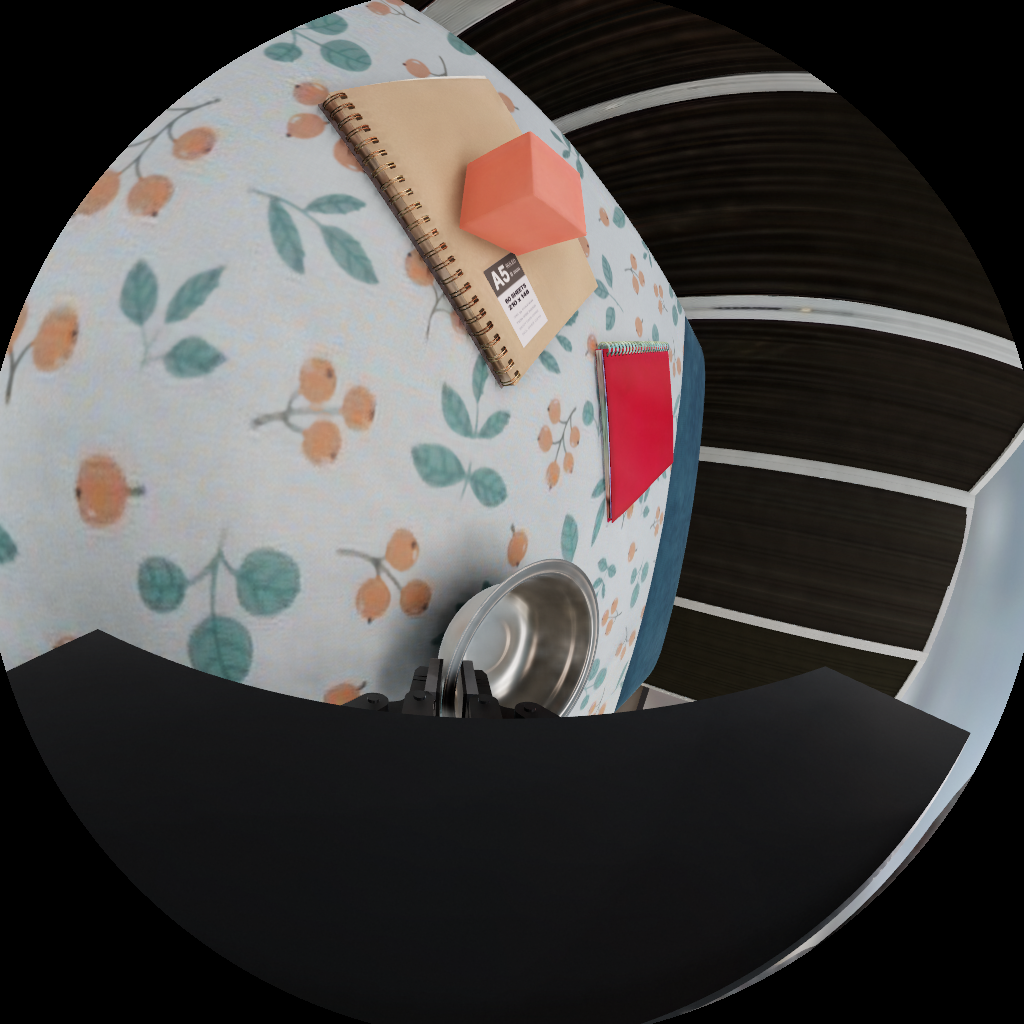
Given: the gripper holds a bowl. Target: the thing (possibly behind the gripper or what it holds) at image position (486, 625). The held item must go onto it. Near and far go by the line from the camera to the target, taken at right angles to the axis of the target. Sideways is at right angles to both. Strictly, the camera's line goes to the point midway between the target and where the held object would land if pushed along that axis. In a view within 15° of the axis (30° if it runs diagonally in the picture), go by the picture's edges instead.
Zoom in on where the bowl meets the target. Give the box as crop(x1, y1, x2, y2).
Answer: crop(140, 230, 710, 800)
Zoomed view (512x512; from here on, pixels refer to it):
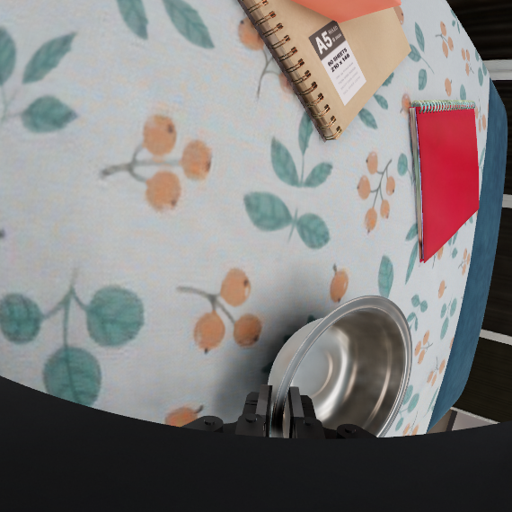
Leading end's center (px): (310, 373)
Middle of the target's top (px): (311, 355)
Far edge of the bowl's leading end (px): (337, 385)
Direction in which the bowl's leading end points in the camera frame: [-0.71, -0.08, 0.70]
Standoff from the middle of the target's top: 6.5 mm
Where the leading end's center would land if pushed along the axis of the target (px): (303, 370)

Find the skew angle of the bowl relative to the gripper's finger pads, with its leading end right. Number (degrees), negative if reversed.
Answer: -36

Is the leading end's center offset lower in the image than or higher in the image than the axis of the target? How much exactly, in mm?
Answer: 12.7 mm lower

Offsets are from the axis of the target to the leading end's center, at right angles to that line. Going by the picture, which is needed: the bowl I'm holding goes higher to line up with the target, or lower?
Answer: higher

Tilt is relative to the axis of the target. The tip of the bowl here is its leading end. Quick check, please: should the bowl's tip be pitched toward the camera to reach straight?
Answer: Yes

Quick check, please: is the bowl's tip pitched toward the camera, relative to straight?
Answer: No
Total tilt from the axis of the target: 7°
